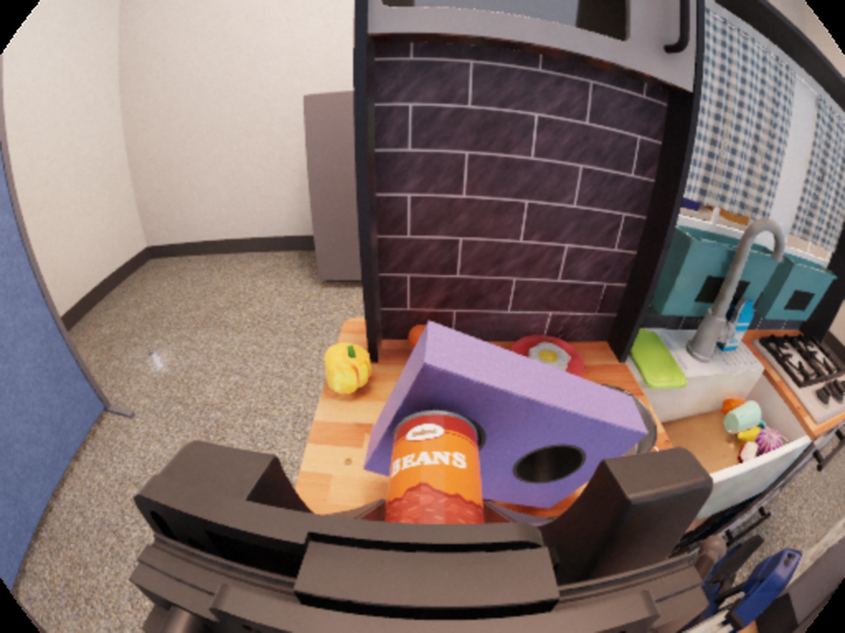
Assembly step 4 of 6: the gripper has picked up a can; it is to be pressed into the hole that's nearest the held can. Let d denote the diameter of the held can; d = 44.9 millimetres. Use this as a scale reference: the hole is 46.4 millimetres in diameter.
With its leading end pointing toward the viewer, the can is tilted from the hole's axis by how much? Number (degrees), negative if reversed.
-3.8
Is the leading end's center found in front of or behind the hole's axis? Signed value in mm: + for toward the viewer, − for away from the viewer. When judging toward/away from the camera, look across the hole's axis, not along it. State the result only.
15.3
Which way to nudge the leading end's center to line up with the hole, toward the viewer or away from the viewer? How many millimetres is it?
away, 15.3 mm
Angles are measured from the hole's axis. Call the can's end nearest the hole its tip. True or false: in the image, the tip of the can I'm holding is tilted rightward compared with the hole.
False
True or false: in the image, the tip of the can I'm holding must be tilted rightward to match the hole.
True
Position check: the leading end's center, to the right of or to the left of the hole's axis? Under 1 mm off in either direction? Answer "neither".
left
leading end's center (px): (435, 438)
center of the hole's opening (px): (442, 439)
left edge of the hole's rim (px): (403, 437)
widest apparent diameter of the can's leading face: 83 px
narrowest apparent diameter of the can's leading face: 52 px
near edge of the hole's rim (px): (443, 415)
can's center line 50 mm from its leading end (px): (433, 521)
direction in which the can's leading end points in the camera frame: [0.04, -0.50, 0.86]
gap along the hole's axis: 9.8 mm
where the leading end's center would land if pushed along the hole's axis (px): (436, 424)
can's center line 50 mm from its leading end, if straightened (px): (430, 523)
